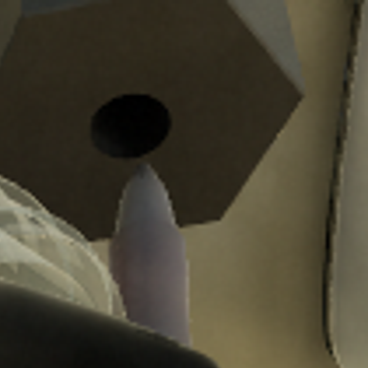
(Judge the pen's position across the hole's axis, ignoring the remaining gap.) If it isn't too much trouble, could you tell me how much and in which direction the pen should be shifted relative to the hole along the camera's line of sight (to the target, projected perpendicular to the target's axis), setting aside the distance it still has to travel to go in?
7 mm away from the camera

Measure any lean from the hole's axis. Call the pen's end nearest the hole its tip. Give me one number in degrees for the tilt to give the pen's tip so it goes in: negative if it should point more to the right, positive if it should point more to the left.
+3.6°

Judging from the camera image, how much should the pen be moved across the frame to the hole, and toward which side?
1 mm toward the left

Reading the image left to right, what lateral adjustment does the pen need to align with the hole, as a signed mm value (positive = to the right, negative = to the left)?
-1 mm

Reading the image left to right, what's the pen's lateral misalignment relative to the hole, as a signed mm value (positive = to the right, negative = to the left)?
+1 mm
